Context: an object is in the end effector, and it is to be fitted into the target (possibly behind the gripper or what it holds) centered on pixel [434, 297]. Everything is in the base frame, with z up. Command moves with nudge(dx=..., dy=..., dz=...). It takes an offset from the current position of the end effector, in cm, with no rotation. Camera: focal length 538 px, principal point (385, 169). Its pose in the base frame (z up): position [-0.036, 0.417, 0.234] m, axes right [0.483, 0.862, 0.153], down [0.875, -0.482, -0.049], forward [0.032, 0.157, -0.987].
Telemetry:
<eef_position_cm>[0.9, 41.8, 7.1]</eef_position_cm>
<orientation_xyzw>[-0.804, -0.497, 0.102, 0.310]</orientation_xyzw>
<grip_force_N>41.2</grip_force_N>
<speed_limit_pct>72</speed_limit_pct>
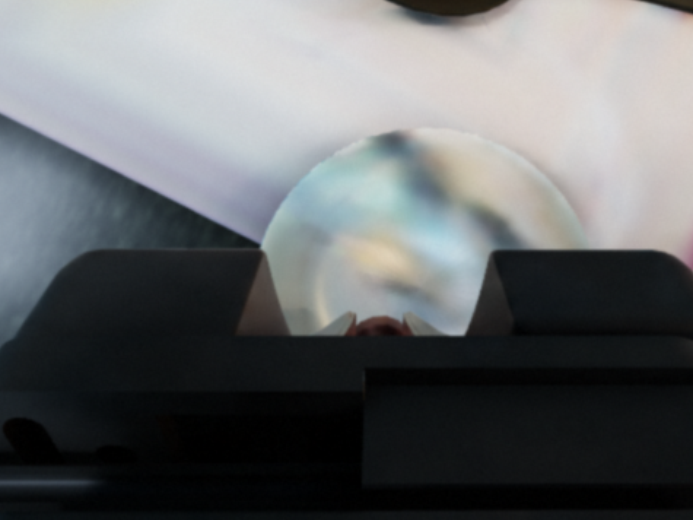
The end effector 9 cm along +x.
nudge(dx=9.0, dy=0.0, dz=0.0)
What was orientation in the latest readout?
[-0.804, -0.497, 0.102, 0.310]
